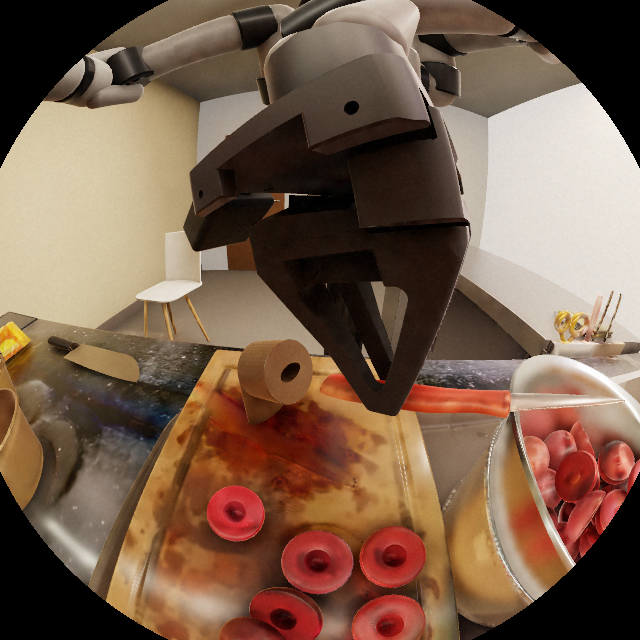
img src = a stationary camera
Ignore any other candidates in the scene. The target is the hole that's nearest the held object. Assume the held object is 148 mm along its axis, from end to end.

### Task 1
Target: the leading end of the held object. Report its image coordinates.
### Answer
(326, 383)
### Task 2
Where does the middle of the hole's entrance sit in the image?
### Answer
(290, 372)
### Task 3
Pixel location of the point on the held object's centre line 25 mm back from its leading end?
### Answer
(367, 390)
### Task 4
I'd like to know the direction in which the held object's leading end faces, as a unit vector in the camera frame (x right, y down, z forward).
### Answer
[-0.77, 0.01, 0.63]
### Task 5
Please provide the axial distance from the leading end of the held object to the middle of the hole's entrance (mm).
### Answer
25.9
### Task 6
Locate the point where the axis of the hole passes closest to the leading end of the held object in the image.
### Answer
(323, 375)
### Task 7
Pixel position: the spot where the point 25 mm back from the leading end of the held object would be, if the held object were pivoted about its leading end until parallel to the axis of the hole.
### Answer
(366, 387)
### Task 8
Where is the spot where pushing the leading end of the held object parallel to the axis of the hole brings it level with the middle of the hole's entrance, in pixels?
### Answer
(293, 379)
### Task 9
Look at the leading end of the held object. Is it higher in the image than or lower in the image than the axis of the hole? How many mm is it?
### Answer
4.4 mm lower
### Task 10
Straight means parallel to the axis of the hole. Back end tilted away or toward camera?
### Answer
away
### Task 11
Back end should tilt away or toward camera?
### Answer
toward
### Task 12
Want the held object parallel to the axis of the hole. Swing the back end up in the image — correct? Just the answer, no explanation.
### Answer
yes
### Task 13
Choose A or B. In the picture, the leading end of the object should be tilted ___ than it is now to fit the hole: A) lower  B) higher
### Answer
A
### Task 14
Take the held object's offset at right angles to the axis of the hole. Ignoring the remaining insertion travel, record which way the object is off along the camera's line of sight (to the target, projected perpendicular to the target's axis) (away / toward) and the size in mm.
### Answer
Away, 2.6 mm
